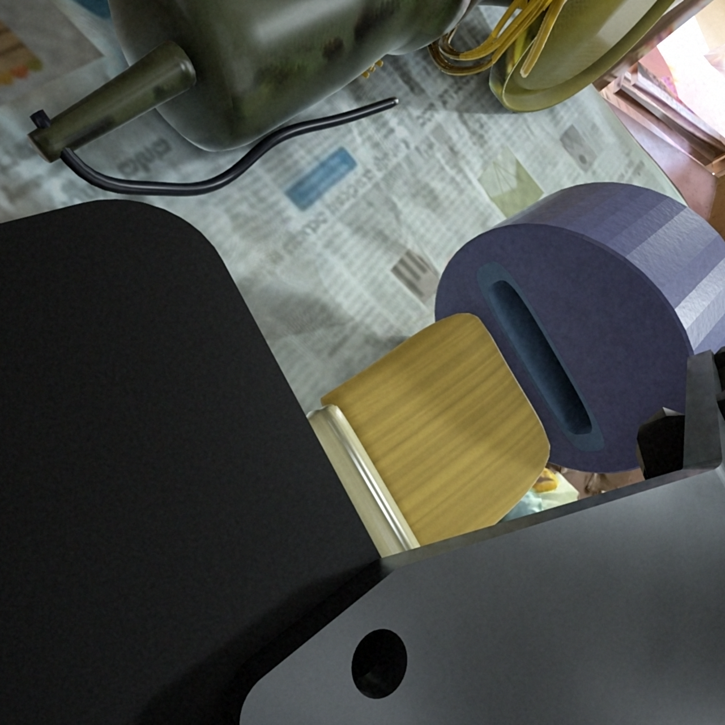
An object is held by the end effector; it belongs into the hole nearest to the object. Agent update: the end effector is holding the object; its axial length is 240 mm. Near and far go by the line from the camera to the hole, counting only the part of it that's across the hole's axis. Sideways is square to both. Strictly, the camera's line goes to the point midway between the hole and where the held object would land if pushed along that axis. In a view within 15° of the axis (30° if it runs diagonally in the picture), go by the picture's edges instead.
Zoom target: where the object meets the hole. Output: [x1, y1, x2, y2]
[310, 160, 690, 540]
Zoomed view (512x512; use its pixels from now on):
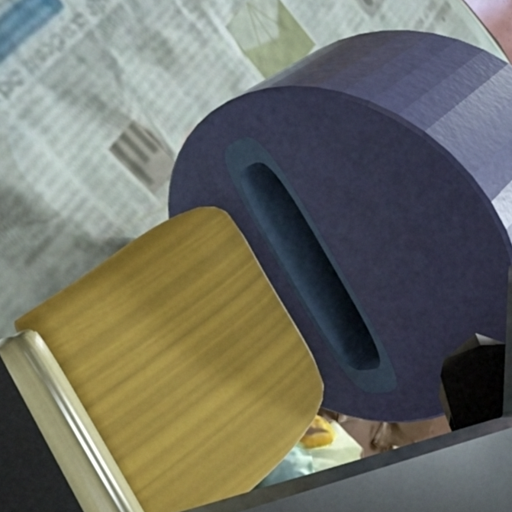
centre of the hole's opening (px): (309, 268)
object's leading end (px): (276, 296)
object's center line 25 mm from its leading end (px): (205, 349)
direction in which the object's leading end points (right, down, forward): [0.77, -0.46, 0.43]
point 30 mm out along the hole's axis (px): (238, 330)
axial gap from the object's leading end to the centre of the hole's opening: 14.3 mm
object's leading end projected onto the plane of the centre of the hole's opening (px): (308, 268)
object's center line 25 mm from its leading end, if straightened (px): (212, 351)
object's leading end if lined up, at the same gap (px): (277, 296)

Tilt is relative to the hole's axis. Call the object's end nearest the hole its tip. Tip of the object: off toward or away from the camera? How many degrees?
Toward, 3.6°

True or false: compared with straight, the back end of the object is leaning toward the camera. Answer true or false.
false

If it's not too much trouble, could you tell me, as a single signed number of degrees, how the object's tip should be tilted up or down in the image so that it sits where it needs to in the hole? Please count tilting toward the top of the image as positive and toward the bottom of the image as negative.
+3.2°

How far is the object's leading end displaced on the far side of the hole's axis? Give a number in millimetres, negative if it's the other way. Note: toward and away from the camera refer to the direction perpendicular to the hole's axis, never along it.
0.1
